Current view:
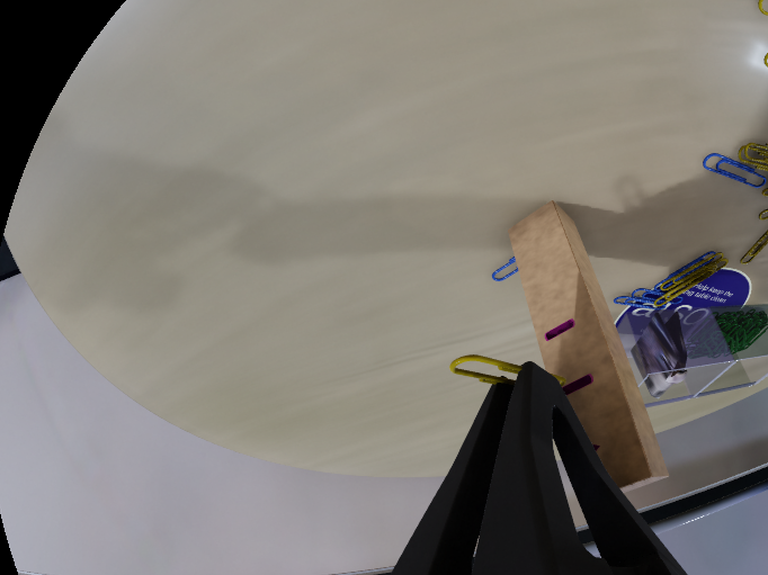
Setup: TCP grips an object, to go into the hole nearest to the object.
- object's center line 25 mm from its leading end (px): (514, 377)
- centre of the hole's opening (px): (576, 385)
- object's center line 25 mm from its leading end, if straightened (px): (515, 369)
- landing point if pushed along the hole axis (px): (574, 392)

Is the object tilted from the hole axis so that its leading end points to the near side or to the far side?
far side

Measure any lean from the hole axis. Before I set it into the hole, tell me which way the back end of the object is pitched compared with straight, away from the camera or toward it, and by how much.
Toward the camera by 2°
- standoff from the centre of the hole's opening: 11.1 mm
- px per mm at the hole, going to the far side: 2.3
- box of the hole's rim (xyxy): [561, 375, 591, 395]
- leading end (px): (559, 386)

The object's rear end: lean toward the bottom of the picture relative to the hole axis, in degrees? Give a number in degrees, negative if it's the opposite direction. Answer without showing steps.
5

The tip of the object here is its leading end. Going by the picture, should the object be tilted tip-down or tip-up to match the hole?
tip-down

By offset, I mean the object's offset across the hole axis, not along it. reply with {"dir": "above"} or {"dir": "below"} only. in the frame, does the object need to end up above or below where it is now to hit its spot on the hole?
{"dir": "above"}
